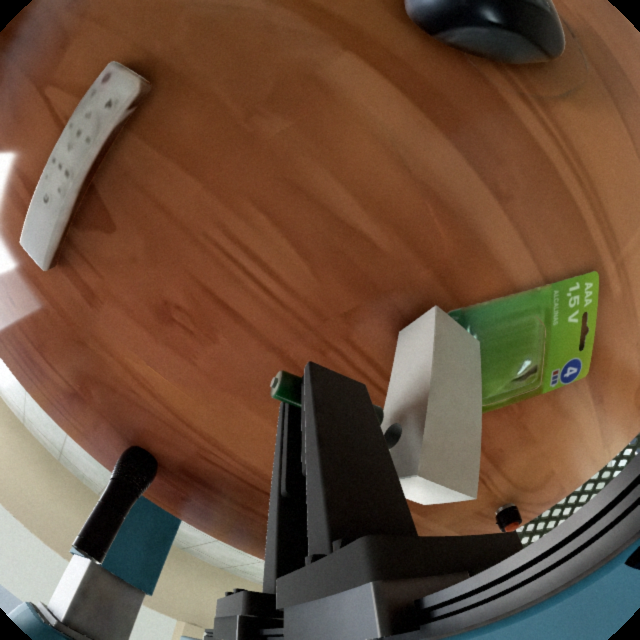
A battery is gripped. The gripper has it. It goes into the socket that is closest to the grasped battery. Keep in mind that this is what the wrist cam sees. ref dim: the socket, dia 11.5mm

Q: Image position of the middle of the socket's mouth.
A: [391, 436]

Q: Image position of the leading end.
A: [376, 419]

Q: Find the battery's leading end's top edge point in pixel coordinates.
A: [381, 406]

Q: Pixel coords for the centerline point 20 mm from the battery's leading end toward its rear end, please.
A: [333, 404]

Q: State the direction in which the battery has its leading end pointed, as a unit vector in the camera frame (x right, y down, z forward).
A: [0.86, 0.41, 0.29]

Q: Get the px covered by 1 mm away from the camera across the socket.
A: 1.4

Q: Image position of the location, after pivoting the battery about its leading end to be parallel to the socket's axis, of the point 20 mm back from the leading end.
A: [335, 396]

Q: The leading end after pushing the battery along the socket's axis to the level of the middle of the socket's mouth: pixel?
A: [390, 426]

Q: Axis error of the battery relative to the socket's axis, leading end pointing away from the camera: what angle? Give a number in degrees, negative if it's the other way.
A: 5

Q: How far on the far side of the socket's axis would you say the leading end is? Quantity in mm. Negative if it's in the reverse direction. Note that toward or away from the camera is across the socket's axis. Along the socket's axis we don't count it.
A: 3.9

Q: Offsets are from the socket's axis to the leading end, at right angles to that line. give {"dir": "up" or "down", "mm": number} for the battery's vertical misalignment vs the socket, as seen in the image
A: {"dir": "up", "mm": 3.1}

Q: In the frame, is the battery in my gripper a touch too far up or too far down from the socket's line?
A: up

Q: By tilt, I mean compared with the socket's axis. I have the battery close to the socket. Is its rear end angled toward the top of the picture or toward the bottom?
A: Bottom

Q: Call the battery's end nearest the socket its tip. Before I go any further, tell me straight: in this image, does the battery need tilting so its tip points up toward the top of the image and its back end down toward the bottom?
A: No

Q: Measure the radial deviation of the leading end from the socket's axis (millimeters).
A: 5.0 mm
